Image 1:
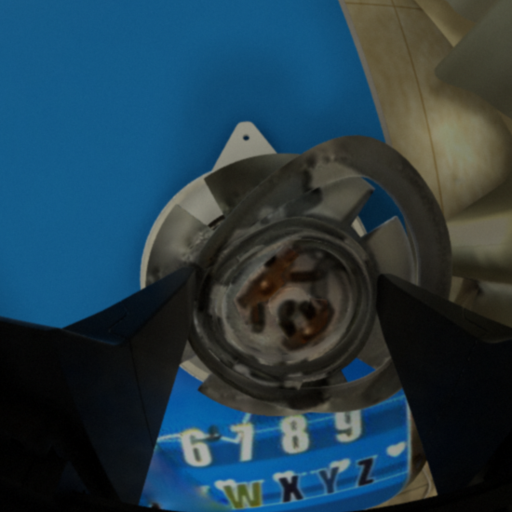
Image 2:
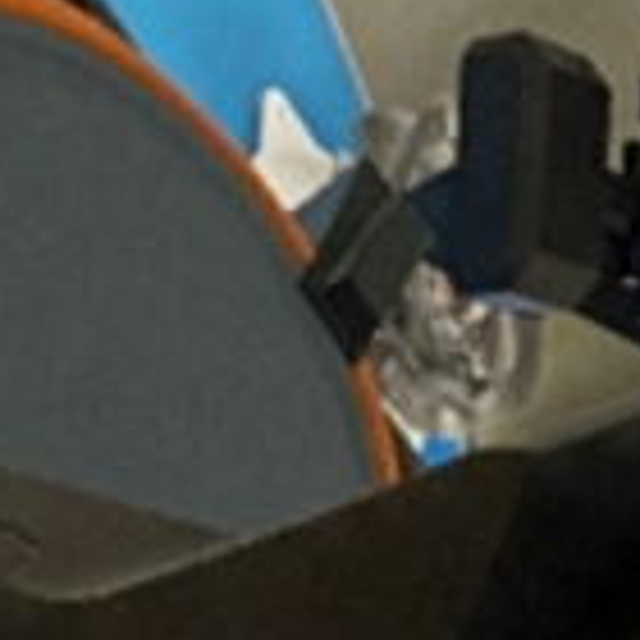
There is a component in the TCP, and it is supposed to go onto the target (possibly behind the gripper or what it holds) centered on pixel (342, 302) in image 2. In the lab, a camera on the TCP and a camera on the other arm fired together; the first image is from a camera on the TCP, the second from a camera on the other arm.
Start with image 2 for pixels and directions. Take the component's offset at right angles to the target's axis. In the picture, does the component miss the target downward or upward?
It misses downward in the picture.

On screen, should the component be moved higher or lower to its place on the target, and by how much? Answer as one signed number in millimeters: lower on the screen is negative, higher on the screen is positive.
+6.2 mm

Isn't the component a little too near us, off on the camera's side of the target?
No

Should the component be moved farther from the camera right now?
No

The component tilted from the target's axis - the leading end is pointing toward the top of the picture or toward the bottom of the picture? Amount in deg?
7° up

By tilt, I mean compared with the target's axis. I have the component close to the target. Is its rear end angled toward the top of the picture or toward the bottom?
Bottom

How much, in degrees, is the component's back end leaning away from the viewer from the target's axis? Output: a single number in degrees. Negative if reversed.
-3

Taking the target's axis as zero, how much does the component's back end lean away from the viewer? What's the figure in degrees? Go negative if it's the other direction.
-3
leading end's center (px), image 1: [284, 295]
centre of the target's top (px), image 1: [258, 281]
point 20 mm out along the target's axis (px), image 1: [259, 285]
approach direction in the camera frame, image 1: [0.00, 0.11, 0.99]
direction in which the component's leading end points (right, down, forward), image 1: [-0.01, -0.02, 1.00]
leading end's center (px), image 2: [421, 271]
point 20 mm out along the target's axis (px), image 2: [386, 271]
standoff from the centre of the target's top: 27.8 mm
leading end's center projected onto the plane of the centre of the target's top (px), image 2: [359, 313]
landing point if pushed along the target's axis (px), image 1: [278, 287]
